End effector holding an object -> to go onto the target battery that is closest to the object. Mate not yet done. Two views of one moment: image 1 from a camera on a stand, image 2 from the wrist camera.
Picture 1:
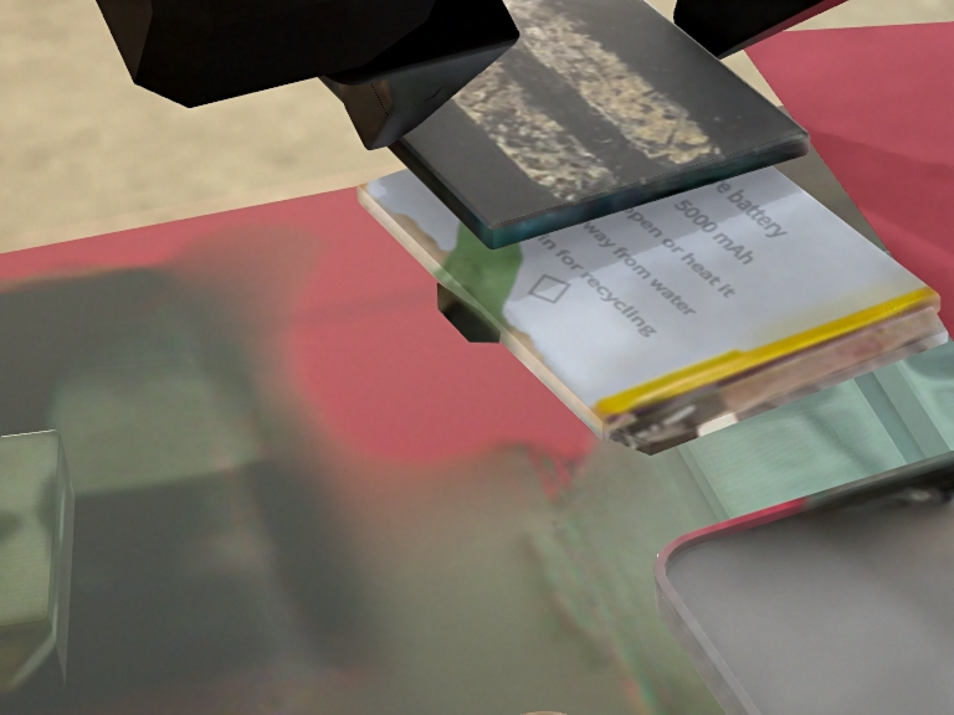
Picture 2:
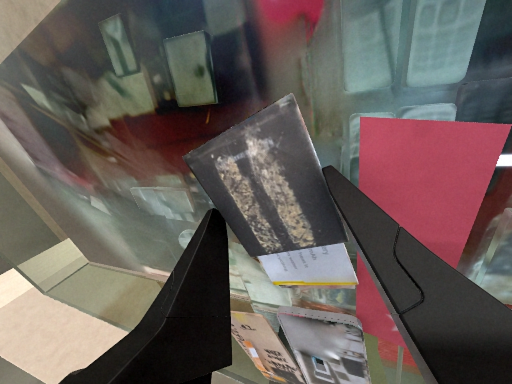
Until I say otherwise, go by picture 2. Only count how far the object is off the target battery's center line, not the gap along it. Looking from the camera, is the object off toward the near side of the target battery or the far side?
Near side

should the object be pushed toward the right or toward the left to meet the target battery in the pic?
toward the right

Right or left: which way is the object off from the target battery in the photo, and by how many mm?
Left, 20.9 mm

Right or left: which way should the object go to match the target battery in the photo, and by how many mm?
Right, 20.9 mm

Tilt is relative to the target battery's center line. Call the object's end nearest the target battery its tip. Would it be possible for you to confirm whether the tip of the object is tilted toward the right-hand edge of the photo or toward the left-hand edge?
It is tilted toward the left-hand edge.
